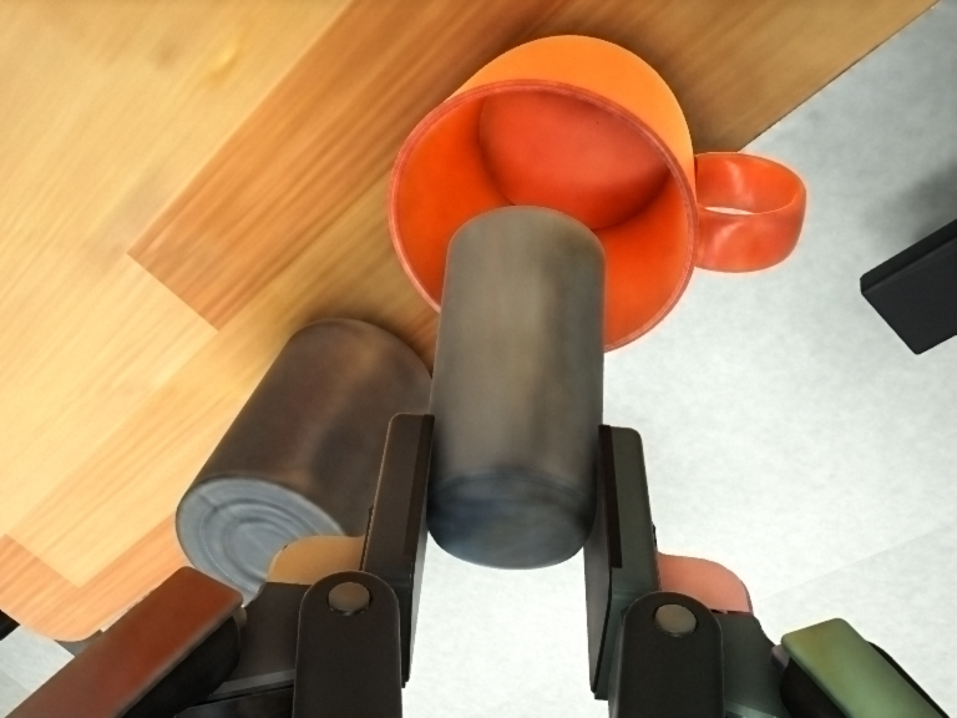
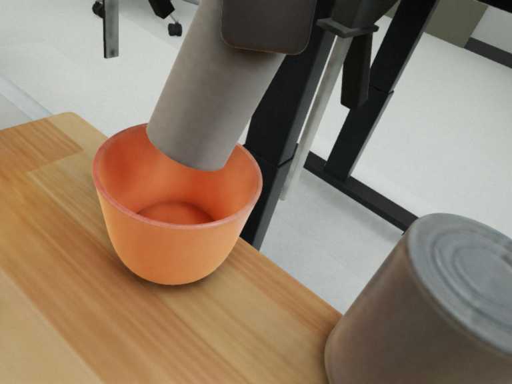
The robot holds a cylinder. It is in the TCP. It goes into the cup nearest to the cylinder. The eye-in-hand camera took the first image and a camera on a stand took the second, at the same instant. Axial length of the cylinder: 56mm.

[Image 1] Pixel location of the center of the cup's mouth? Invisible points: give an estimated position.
[537, 232]
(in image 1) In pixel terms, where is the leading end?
[526, 258]
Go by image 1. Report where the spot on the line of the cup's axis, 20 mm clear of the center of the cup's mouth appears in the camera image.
[514, 289]
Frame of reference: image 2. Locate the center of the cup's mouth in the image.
[182, 166]
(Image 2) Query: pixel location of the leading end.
[186, 146]
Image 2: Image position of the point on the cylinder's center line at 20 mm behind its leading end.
[212, 94]
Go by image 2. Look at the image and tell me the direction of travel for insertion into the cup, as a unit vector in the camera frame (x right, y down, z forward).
[-0.22, 0.73, 0.65]
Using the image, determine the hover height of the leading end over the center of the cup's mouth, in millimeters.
9 mm
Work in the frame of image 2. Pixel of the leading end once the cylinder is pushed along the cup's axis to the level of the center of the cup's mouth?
[184, 166]
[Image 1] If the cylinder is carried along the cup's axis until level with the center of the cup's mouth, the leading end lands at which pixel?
[536, 234]
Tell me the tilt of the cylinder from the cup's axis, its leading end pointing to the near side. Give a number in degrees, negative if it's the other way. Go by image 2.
+10
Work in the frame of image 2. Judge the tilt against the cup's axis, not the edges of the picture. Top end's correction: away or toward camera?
toward
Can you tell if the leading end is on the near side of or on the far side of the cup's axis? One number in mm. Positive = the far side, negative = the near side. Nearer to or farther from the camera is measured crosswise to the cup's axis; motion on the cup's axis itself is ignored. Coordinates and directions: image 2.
0
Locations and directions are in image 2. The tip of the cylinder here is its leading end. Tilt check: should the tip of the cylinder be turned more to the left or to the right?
right
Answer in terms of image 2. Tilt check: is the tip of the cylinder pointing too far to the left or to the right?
left
